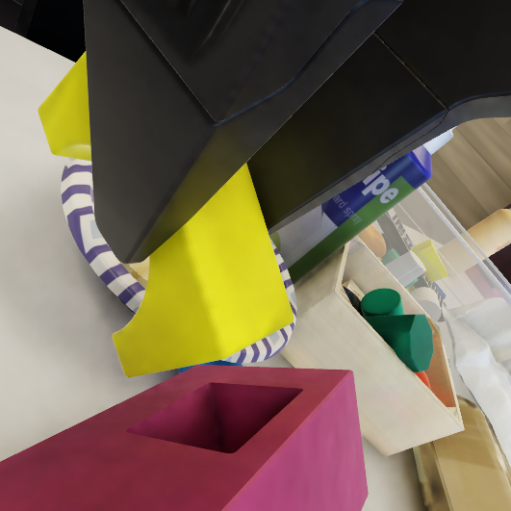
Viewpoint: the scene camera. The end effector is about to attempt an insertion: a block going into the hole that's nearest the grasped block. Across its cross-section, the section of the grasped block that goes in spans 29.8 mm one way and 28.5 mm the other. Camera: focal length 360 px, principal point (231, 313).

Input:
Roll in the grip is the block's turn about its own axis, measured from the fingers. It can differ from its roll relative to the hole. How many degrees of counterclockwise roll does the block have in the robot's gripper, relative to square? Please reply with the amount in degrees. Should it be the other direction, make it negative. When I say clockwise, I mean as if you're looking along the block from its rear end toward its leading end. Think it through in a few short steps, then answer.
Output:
Across its leading end, its midline runs from (171, 359) to (267, 337)
Square in the fingers, that would run from (172, 358) to (266, 338)
So it's rolled about 1° counterclockwise
=> 1

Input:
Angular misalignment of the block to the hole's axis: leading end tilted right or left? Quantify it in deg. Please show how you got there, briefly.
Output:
Leading end at (214, 349)
20 mm back along its center line: (187, 264)
If it were straight, that would be at (199, 260)
The difference has a component of 12.1 px left
At about 4.56 px/mm, that's 12.1 / 4.56 = 2.7 mm
Its rear end leans asin(2.7 / 20) = 8° that way, so its leading end points right
=> 8° right

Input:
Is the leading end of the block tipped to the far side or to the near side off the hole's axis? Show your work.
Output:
If it were straight, the block would be seen about 77° from end-on
It's seen about 84° from end-on
Its rear end leans 84 - 77 = 7° to the far side, so its leading end points to the near side
=> near side

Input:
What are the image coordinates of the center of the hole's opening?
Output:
(218, 409)

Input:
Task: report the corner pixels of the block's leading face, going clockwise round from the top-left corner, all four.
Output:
(123, 380), (207, 343), (297, 321), (225, 360)

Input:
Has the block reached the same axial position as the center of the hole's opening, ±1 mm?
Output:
no

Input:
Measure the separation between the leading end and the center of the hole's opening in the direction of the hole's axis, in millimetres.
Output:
14.4

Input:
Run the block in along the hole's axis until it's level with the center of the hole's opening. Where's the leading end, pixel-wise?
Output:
(225, 410)

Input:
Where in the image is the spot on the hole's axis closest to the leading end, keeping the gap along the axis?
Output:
(207, 349)
